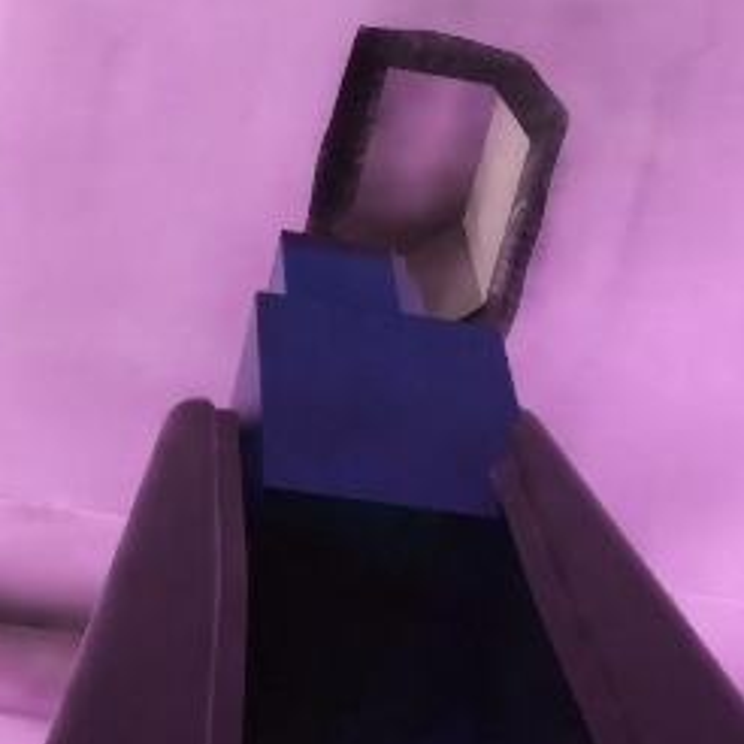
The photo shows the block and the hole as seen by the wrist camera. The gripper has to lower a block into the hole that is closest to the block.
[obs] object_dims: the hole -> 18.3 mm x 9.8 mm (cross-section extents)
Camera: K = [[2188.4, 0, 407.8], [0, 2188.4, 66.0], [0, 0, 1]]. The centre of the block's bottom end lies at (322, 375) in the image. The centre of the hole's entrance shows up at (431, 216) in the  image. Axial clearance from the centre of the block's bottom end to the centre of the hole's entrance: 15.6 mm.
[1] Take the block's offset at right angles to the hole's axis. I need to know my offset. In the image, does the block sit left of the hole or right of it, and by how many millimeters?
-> Left of it, 8 mm

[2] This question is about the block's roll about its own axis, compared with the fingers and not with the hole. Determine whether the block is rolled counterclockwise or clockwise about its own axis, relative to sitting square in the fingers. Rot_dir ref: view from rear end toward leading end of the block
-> clockwise
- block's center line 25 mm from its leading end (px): (352, 686)
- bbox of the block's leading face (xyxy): [224, 230, 415, 504]
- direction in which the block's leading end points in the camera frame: [-0.09, -0.41, 0.91]
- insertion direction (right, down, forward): [-0.10, -0.41, 0.91]
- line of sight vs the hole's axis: 28.7 degrees
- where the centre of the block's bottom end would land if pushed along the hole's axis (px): (307, 235)
